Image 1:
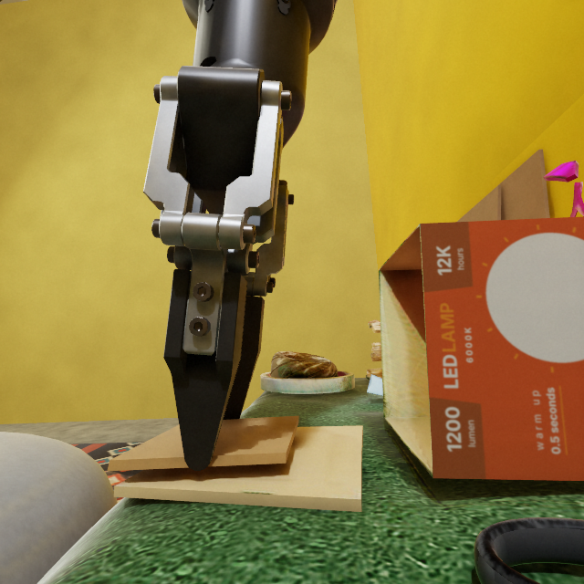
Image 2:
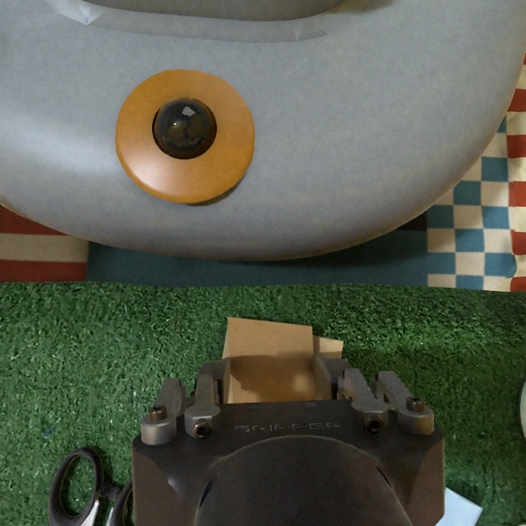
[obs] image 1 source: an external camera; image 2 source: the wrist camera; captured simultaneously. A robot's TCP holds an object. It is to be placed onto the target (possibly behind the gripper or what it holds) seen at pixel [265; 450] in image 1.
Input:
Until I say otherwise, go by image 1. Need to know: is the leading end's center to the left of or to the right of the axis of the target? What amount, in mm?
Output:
16.4 mm left
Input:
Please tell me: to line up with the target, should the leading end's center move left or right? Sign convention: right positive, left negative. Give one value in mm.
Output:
+16.4
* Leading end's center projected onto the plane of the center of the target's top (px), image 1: [221, 455]
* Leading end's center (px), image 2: [270, 364]
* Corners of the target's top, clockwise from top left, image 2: [227, 319], [344, 339], [326, 461], [206, 442]
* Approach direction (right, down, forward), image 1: [0.05, 0.99, -0.14]
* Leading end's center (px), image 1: [221, 443]
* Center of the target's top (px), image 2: [276, 389]
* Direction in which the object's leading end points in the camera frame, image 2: [-0.02, 0.07, 1.00]
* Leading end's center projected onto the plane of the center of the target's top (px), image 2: [270, 362]
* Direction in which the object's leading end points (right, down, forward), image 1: [0.04, 0.99, -0.14]
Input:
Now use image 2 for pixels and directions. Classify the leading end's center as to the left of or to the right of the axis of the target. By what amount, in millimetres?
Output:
3.9 mm left
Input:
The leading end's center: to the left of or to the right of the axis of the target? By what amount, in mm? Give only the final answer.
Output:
3.9 mm left
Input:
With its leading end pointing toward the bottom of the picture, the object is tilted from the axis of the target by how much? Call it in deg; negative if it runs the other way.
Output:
-1
